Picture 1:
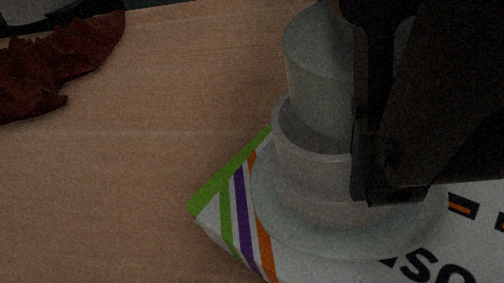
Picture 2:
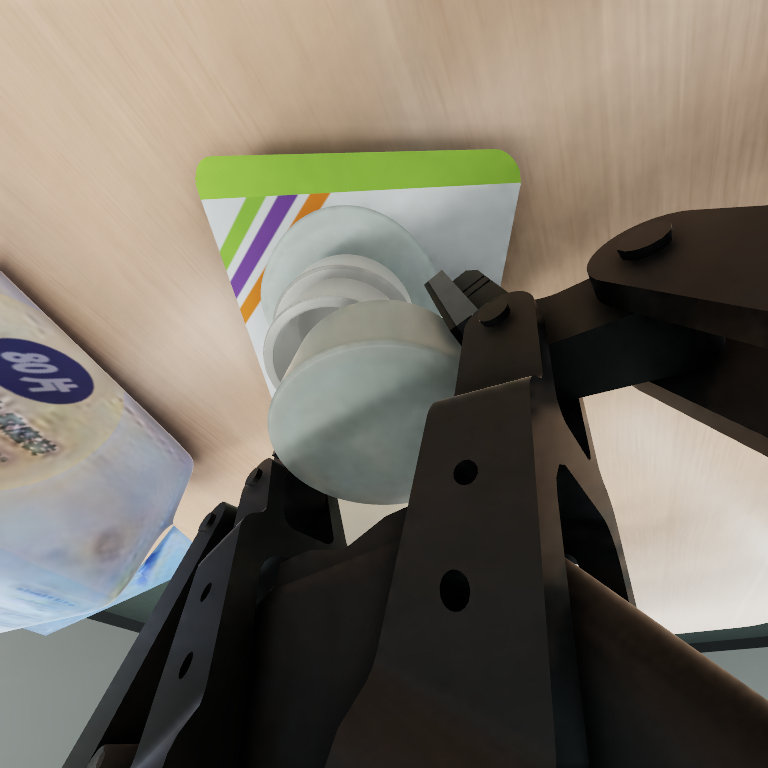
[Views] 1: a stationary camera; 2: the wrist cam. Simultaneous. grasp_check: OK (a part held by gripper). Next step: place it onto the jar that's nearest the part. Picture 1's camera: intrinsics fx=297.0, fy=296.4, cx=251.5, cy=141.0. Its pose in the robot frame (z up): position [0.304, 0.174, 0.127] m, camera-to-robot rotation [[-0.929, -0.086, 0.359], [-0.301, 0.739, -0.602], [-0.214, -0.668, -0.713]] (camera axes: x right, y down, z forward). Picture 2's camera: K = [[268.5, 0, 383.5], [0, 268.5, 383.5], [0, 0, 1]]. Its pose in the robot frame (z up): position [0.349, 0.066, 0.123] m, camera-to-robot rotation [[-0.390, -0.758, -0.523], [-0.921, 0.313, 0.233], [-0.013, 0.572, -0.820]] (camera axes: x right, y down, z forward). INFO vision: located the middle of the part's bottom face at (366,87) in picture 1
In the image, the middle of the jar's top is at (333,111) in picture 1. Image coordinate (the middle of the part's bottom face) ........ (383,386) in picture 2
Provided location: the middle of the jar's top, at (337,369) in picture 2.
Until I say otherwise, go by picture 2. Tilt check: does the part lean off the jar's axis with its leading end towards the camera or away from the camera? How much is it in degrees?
1° towards

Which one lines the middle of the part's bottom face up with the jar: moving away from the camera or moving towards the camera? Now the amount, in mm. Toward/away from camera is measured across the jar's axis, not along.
2.3 mm towards

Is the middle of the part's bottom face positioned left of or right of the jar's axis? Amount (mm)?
14.4 mm right

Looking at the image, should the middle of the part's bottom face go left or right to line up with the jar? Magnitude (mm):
14.4 mm left

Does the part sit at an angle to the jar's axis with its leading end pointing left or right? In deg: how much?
1° left

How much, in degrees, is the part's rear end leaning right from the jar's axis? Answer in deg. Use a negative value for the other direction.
1
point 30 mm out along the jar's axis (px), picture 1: (331,29)
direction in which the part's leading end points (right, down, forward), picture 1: [0.19, 0.67, 0.71]
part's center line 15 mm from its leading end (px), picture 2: (383,420)
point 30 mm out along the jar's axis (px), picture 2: (315,445)
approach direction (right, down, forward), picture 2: [0.01, -0.57, 0.82]
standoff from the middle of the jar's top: 1.9 mm
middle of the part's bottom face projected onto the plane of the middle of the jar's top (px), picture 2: (383,382)
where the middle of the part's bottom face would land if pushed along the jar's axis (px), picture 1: (365,92)
